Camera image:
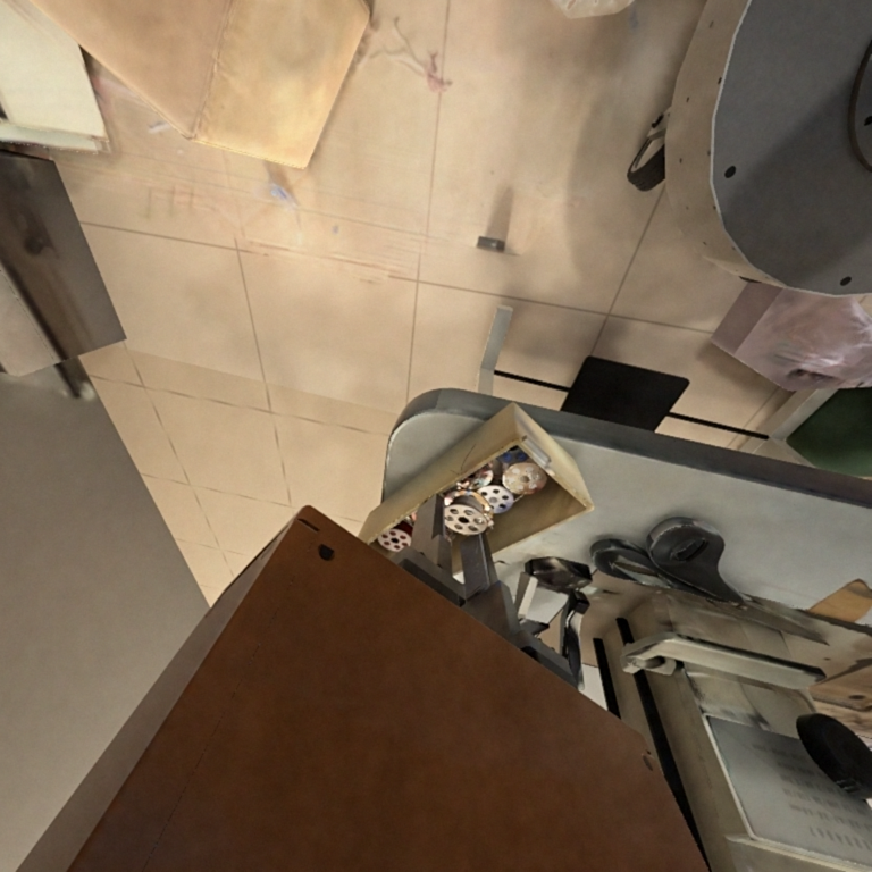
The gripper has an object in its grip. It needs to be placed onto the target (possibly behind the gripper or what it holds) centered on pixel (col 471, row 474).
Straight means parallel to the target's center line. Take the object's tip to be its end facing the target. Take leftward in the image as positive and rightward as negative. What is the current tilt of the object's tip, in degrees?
-6°
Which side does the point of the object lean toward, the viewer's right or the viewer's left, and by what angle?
The viewer's right, 6°
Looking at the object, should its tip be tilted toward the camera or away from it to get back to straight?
away
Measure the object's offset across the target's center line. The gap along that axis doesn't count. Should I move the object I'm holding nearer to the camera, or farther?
I should move it nearer.
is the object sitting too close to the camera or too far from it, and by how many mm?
too far from the camera, 2.0 mm
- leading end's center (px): [467, 504]
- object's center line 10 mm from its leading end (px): [463, 518]
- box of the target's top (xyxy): [450, 457, 492, 489]
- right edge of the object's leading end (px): [490, 509]
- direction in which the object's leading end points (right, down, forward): [0.27, -0.64, 0.72]
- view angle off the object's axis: 53 degrees
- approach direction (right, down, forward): [0.16, -0.57, 0.80]
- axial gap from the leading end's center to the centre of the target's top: 23.4 mm
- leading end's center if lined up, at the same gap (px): [468, 501]
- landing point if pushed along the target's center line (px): [470, 476]
